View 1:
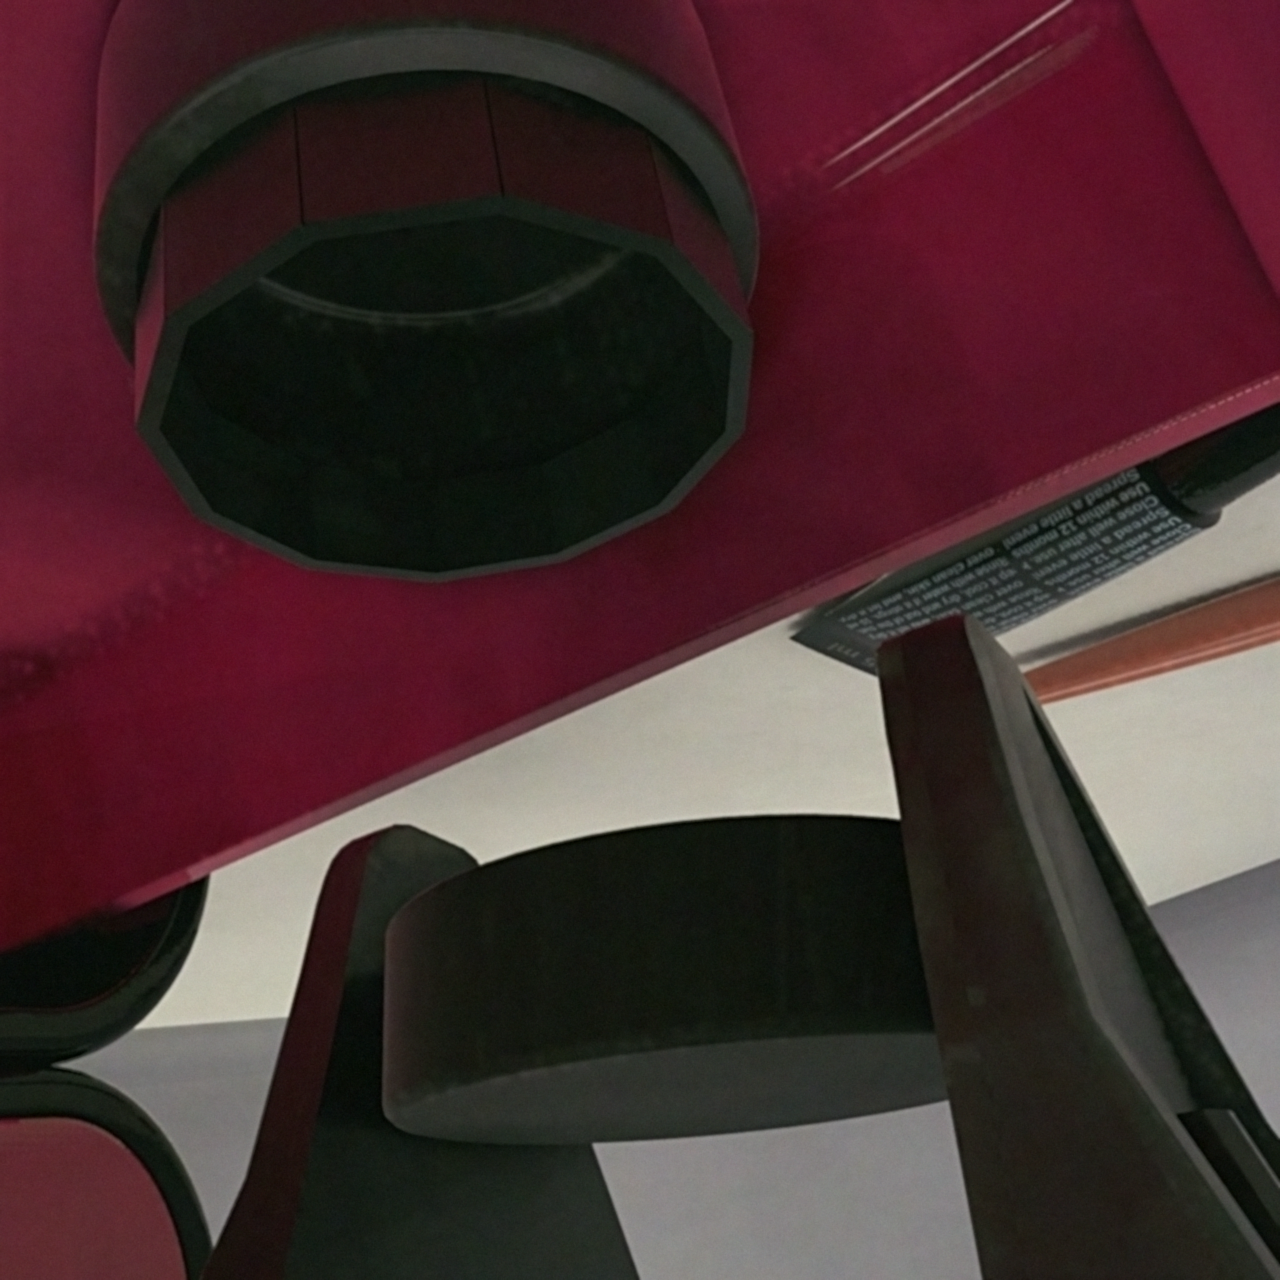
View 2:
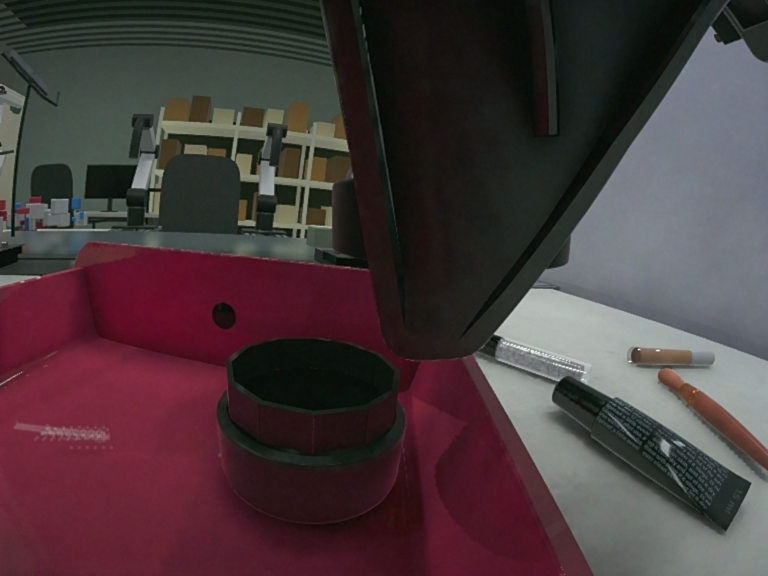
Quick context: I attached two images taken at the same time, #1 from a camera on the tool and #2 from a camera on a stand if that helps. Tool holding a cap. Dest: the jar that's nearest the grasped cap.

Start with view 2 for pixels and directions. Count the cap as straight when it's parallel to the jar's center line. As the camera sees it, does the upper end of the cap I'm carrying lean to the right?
No
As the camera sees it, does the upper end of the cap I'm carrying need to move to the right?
Yes
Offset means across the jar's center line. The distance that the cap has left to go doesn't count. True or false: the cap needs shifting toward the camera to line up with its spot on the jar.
False
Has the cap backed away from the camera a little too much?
No
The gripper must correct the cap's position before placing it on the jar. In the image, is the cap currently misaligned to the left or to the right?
To the right
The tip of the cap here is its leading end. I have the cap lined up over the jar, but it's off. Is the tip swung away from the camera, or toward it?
Away from the camera.
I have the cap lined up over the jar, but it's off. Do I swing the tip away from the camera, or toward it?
Toward the camera.
